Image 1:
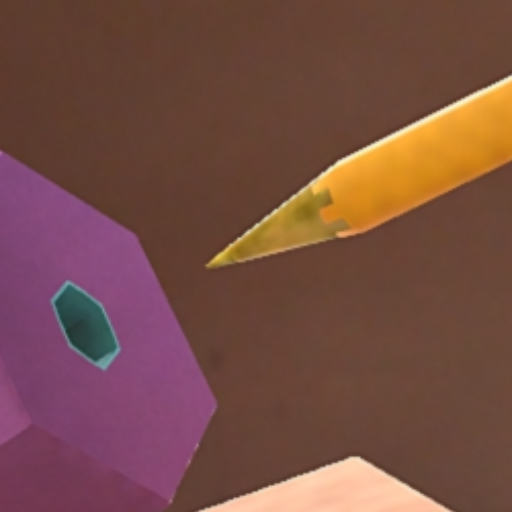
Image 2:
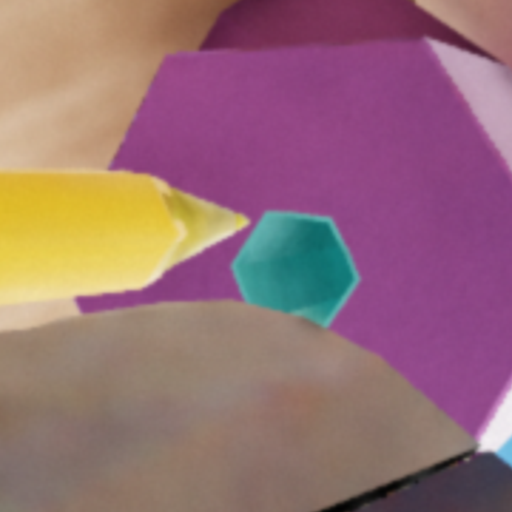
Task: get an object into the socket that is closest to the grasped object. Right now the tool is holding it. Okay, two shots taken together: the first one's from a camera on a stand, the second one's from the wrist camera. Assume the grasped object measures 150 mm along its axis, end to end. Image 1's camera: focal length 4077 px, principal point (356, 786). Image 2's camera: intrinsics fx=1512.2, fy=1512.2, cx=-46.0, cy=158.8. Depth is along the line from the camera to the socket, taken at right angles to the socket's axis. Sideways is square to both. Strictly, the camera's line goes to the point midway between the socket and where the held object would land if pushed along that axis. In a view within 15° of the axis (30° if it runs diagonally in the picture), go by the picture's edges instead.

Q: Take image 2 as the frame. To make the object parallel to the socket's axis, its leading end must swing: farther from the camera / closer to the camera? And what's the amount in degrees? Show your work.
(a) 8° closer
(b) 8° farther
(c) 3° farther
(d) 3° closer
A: If it were straight, the object would be seen about 18° from end-on
It's seen about 26° from end-on
Its back end leans 26 - 18 = 8° farther from the camera, so its leading end points closer to the camera
Answer: b
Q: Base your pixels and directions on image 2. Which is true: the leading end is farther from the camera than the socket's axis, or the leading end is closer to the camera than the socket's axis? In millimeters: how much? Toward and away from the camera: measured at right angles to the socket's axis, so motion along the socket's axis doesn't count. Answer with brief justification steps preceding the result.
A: Image 2: leading end at (247, 221), socket at (294, 272)
Image 1: leading end at (207, 267), socket at (85, 325)
Let g be the gap along the axis, d the offset away from image 2's camera, and s the offset downward in image 2
s ≈ -4.7 mm
In image 2 it looks 2.4 mm out along the axis: 0.28 g + 0.96 d + 0.06 s = 2.4
In image 1 it looks 14.7 mm out along the axis: 0.87 g + 0.4 d + 0.29 s = 14.7
Solving: g = 19.8 mm, d = -3.0 mm
Answer: closer, 3.0 mm
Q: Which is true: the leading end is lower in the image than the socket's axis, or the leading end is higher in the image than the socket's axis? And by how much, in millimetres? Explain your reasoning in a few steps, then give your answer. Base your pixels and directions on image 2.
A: Leading end at (247, 221), socket at (294, 272)
Gap along the axis ≈ 19.9 mm
Pushed straight in, it lands at (317, 213)
Its miss has a component of 54.1 px up in the image
Scale that way ≈ 11.54 px/mm
Offset = 54.1 / 11.54 = 4.7 mm
Answer: higher, 4.7 mm
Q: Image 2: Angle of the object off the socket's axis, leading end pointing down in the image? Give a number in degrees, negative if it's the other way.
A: 2
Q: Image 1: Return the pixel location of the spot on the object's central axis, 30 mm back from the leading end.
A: (438, 153)
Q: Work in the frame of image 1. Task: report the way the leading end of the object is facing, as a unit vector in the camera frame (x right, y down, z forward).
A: [-0.85, 0.36, 0.39]
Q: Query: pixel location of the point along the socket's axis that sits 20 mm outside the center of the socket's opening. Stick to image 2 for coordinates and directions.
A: (220, 289)
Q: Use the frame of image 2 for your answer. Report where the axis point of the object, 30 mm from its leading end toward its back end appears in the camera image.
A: (19, 233)
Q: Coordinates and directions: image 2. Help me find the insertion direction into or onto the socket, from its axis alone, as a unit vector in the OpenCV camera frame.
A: [0.48, 0.00, 0.88]
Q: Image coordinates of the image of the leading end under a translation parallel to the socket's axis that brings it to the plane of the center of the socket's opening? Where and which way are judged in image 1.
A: (76, 352)
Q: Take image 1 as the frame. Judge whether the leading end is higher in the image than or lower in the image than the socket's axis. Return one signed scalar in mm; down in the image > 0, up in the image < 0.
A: 2.0
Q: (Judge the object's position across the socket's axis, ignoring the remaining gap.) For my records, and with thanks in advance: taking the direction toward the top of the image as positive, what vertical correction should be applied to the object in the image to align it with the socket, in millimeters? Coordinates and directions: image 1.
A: +2.0 mm
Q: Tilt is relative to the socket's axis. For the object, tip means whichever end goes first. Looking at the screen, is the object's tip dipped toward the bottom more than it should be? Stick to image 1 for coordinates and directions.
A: No
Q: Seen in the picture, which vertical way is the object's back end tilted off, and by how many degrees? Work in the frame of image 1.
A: Down, 7°
